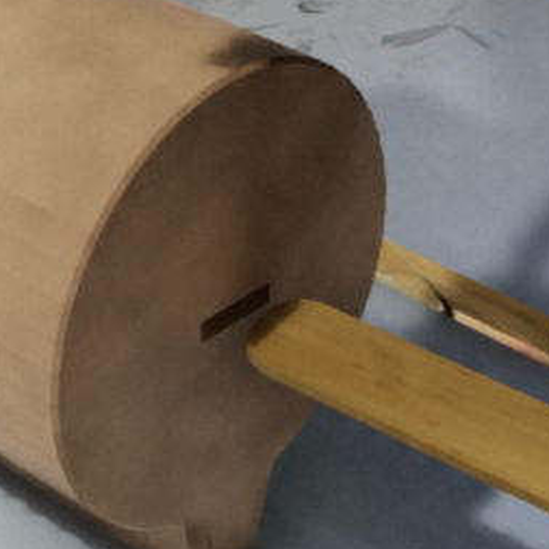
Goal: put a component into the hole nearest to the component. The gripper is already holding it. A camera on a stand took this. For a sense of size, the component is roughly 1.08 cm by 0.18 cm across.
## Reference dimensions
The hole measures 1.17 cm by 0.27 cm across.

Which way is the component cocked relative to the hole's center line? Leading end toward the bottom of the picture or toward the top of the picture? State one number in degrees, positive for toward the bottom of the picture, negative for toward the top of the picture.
2
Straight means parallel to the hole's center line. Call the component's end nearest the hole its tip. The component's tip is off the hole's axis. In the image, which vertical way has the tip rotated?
Down
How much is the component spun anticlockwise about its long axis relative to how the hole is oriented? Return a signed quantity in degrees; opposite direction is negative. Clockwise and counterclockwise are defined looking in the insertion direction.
15
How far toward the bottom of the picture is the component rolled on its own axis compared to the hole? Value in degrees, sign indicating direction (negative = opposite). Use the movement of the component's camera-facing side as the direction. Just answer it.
15
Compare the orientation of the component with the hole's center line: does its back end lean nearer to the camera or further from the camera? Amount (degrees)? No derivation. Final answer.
0 deg
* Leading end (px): [259, 323]
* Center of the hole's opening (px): [236, 312]
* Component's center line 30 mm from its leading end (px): [479, 425]
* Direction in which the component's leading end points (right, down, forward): [-0.77, -0.46, 0.45]
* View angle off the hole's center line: 57 deg
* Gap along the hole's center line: 3 mm
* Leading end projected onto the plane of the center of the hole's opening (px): [238, 311]
